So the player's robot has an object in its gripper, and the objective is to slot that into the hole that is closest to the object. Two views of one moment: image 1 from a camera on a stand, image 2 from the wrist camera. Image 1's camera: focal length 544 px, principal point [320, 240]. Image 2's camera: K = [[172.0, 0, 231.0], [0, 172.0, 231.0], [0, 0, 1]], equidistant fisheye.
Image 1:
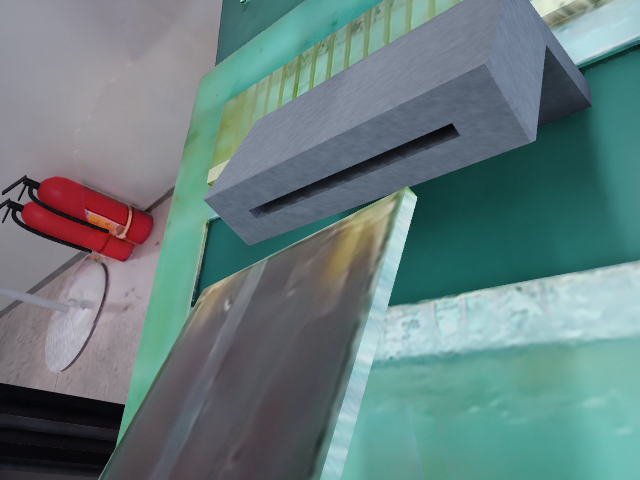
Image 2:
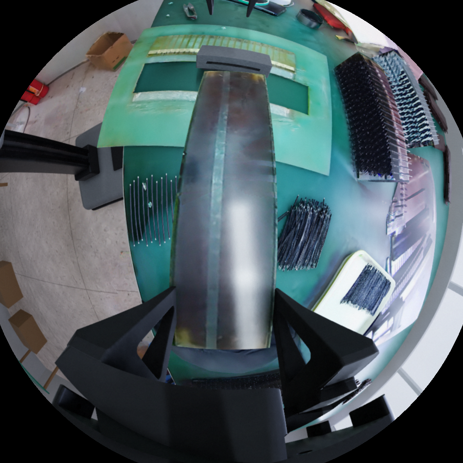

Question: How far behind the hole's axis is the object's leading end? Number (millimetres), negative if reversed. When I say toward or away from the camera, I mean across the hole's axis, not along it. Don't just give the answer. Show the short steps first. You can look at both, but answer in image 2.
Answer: Image 2: leading end at [234, 72], hole at [233, 65]
Image 1: leading end at [290, 250], hole at [338, 178]
Let g be the gap along the axis, d the offset away from image 2's camera, and s the offset to the right in image 2
s ≈ 2.8 mm
In image 2 it looks 9.4 mm out along the axis: 0.42 g + 0.91 d - 0.01 s = 9.4
In image 1 it looks 19.1 mm out along the axis: 0.69 g + 0.34 d - 0.63 s = 19.1
Solving: g = 32.5 mm, d = -4.7 mm
Answer: -4.7
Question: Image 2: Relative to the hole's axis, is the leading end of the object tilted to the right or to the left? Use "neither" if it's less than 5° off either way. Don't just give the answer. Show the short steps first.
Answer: Leading end at [234, 72]
50 mm back along its center line: [233, 94]
If it were straight, that would be at [233, 93]
The difference has a component of 0.3 px to the right
At about 1.03 px/mm, that's 0.3 / 1.03 = 0.3 mm
Its tail end leans asin(0.3 / 50) = 0° that way
Answer: neither
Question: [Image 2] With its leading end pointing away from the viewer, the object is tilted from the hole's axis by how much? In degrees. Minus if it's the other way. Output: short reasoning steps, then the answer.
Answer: If it were straight, the object would be seen about 27° from end-on
It's seen about 29° from end-on
Its tail end leans 29 - 27 = 2° away from the viewer, so its leading end points toward the viewer
Answer: -2
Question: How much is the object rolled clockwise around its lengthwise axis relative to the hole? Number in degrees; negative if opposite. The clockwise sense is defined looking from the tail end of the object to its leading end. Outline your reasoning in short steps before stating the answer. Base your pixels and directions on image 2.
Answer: Across its leading end, its midline runs from [204, 71] to [264, 75]
Matched to the hole, that would run from [204, 69] to [264, 78]
So it's rolled about 6° anticlockwise
Answer: -6
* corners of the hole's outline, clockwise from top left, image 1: [248, 210], [452, 123], [460, 135], [256, 219]
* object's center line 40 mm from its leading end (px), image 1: [216, 415]
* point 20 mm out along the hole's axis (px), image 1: [315, 230]
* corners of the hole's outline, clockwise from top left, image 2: [206, 61], [260, 69], [259, 71], [205, 63]
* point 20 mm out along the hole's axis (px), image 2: [232, 71]
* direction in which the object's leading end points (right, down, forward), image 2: [0.04, -0.99, 0.14]
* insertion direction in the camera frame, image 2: [0.05, -0.98, 0.17]
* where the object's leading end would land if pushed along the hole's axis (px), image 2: [235, 62]
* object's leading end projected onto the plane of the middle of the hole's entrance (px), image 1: [334, 161]
